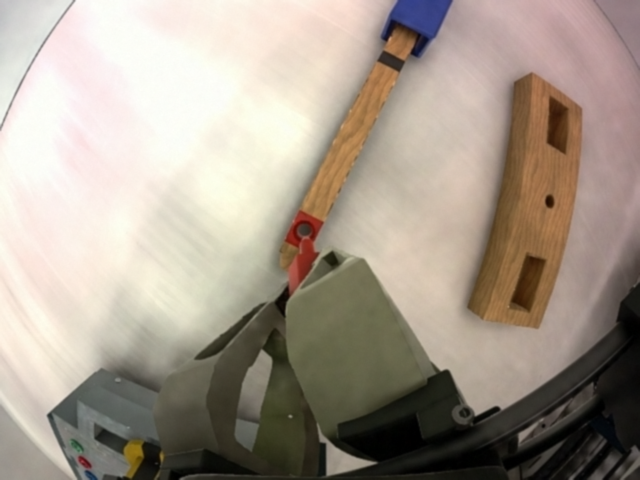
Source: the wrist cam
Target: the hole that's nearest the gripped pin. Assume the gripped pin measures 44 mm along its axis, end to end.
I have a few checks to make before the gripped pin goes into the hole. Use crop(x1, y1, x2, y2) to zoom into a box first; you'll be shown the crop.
crop(280, 190, 380, 290)
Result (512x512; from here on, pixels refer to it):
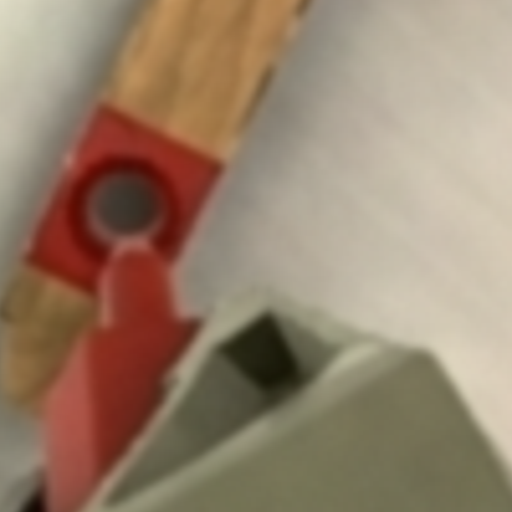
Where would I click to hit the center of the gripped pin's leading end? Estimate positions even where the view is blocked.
(133, 250)
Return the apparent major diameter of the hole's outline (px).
104
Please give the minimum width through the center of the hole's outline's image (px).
102
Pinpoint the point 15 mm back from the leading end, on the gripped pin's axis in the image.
(145, 344)
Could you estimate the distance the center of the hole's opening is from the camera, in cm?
16.1 cm
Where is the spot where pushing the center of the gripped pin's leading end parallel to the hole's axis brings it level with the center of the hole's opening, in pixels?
(140, 228)
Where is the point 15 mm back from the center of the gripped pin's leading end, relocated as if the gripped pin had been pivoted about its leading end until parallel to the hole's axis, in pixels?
(126, 273)
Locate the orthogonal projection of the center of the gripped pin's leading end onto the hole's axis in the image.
(113, 232)
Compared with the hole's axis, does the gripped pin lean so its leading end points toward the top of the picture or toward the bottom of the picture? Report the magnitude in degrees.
26.6 degrees up
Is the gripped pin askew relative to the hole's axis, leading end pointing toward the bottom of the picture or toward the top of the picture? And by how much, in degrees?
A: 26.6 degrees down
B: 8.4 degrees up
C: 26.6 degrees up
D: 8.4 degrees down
C
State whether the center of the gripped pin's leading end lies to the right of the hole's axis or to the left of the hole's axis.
right
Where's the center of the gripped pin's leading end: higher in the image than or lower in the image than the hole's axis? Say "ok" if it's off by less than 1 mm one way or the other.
lower
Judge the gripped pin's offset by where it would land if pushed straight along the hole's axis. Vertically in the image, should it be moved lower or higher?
Higher
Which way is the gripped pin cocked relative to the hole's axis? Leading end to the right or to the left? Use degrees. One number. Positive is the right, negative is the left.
-6.0
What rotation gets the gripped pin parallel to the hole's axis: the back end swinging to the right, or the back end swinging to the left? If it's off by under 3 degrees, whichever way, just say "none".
left
